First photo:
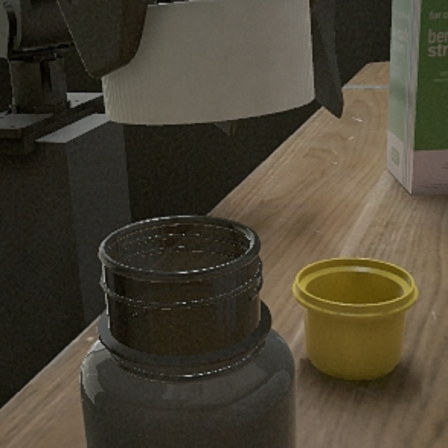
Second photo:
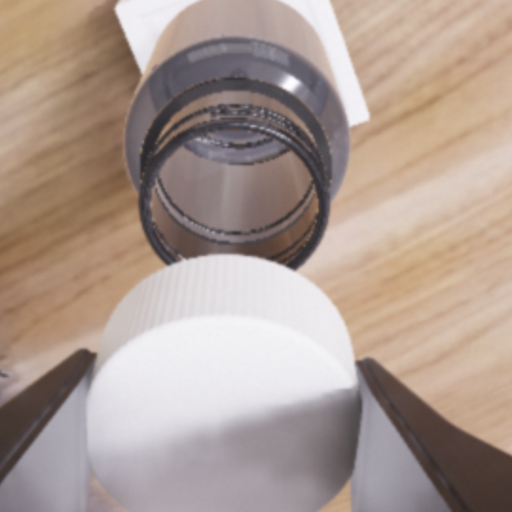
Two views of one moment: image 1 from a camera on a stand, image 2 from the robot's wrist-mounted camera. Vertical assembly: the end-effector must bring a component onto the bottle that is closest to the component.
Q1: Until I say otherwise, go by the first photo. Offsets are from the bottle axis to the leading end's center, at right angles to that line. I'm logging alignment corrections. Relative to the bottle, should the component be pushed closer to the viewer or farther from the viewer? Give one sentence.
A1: It should be pushed farther from the viewer.

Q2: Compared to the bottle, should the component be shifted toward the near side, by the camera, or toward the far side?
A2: Toward the far side, 9.2 mm.

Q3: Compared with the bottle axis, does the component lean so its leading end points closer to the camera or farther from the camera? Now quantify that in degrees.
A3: 4° closer
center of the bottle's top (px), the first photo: [179, 241]
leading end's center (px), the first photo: [209, 106]
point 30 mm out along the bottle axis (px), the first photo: [170, 95]
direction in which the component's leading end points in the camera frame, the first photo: [0.10, 0.96, 0.27]
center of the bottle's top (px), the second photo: [234, 210]
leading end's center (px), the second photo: [225, 367]
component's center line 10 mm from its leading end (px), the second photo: [223, 405]
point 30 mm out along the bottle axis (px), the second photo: [229, 303]
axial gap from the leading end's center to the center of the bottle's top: 29.4 mm
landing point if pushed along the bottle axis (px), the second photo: [230, 269]
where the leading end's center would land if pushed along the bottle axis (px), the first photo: [216, 256]

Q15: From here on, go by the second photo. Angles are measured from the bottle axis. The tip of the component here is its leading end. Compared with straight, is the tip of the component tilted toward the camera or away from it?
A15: The tip is tilted 4° away from the camera.

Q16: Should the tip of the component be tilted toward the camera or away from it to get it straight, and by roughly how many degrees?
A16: Toward the camera, 4°
